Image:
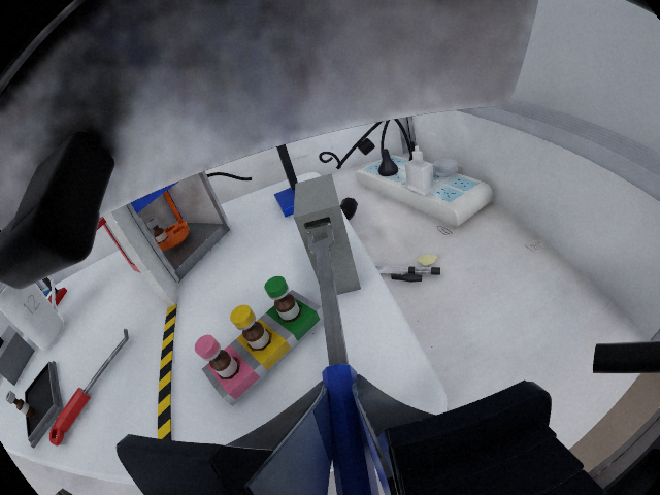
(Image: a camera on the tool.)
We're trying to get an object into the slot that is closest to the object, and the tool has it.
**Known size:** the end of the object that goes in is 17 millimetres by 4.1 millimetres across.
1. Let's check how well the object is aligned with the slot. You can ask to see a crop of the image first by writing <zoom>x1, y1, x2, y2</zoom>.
<zoom>280, 180, 390, 290</zoom>
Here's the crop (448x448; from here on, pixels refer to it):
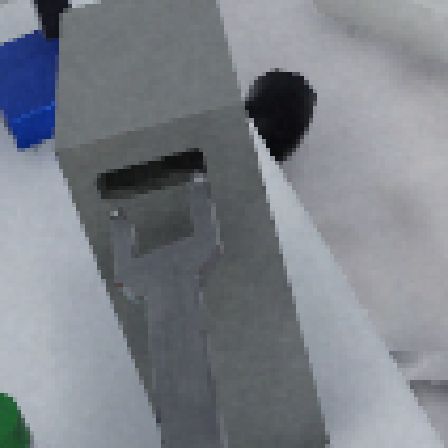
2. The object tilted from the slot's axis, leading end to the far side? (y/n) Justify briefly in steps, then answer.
If it were straight, the object would be seen about 32° from end-on
It's seen about 37° from end-on
Its back end leans 37 - 32 = 5° to the far side, so its leading end points to the near side
Answer: No
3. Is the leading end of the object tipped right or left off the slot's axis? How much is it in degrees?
Left, 1 degree
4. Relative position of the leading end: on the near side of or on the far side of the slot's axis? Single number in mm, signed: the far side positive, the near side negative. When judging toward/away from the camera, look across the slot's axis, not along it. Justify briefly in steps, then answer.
Leading end at [157, 193], slot at [151, 176]
Gap along the axis ≈ 9.3 mm
Pushed straight in, it lands at [154, 164]
Its miss has a component of 11.3 px to the near side
Scale that way ≈ 5.16 px/mm
Offset = 11.3 / 5.16 = 2.2 mm
Answer: -2.2
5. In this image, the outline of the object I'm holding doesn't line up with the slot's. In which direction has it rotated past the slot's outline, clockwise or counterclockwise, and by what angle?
Counterclockwise, 9°.
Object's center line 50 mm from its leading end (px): [190, 431]
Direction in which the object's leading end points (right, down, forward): [-0.11, -0.65, 0.75]
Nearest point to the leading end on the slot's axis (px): [154, 205]
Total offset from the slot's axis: 2.3 mm
